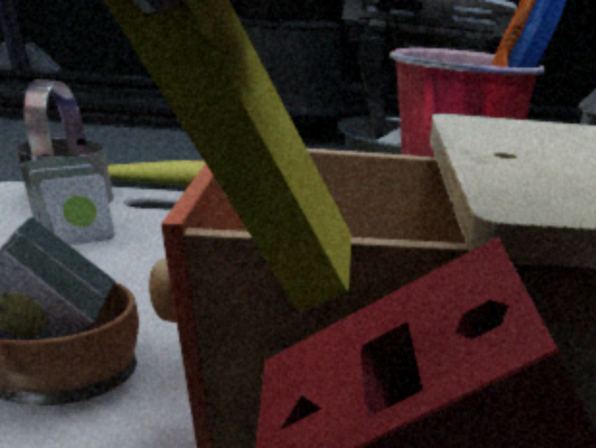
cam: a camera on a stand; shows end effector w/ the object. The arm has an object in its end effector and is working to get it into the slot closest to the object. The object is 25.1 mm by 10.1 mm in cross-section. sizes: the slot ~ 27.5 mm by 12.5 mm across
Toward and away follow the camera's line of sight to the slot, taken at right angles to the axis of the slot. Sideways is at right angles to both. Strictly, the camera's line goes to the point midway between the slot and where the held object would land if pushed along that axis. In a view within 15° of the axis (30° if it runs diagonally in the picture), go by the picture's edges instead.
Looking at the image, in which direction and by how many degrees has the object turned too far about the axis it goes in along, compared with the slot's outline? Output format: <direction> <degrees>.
clockwise 4
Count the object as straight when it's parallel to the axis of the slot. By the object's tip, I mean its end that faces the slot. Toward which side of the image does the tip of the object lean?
Left
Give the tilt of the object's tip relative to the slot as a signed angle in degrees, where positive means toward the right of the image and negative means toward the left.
-4°
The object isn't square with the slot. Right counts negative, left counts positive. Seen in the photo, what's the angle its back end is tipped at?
-4°
